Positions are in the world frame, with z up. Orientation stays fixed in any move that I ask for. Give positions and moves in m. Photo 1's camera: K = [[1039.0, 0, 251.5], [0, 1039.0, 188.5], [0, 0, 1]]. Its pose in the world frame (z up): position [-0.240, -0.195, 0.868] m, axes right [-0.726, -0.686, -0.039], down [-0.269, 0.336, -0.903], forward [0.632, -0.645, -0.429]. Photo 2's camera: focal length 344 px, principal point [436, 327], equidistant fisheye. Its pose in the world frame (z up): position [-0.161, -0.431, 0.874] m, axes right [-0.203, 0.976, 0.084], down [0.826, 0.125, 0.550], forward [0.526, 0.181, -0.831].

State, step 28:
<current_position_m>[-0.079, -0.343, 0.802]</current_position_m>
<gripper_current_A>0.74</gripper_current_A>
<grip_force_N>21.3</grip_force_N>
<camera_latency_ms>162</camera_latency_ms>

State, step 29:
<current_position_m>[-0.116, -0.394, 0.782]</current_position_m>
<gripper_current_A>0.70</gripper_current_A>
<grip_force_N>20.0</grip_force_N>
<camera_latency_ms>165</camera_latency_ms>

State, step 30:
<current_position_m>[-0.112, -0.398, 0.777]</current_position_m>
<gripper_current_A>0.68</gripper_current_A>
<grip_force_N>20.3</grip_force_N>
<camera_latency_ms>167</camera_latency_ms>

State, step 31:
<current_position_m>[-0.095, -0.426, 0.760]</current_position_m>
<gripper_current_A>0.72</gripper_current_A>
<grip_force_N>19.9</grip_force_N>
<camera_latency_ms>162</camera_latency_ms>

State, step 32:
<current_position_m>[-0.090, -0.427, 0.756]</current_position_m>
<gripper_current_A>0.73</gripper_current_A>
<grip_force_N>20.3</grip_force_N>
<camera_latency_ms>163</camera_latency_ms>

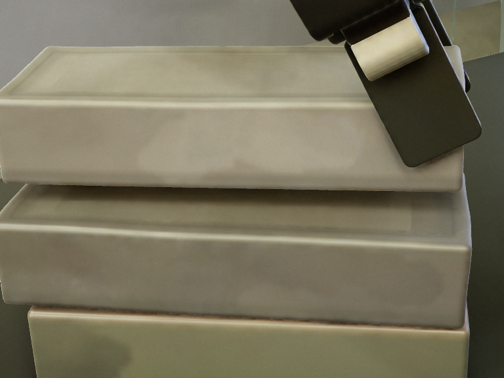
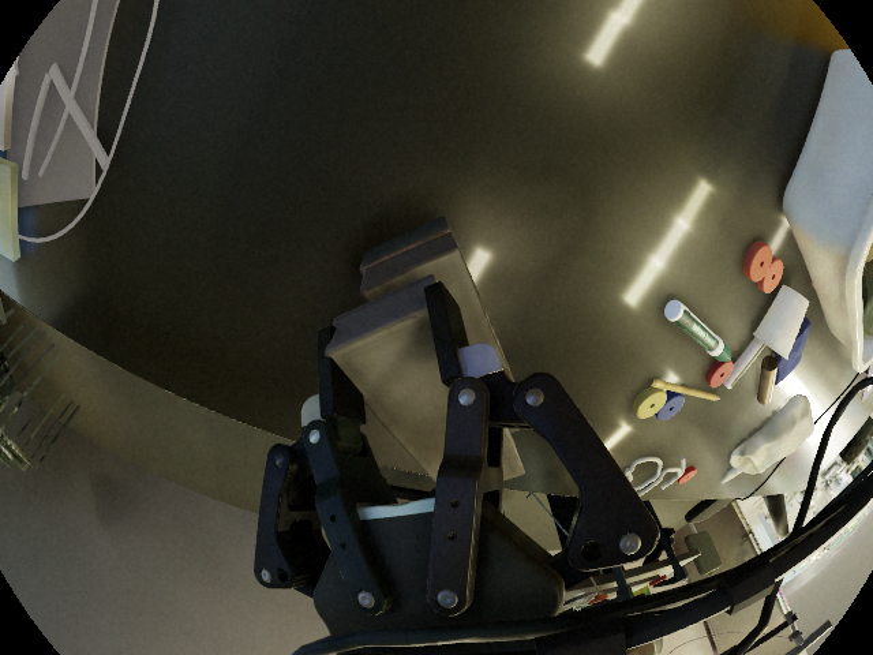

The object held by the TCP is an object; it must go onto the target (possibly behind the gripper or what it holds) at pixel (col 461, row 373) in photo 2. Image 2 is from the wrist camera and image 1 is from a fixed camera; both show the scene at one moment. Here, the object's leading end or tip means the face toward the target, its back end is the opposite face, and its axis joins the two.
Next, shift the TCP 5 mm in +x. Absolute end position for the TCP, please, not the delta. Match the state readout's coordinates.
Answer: [-0.085, -0.427, 0.756]

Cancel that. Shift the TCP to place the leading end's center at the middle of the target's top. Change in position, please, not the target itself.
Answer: [-0.008, 0.010, -0.008]

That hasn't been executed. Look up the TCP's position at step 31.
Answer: [-0.095, -0.426, 0.760]

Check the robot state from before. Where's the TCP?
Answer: [-0.090, -0.427, 0.756]
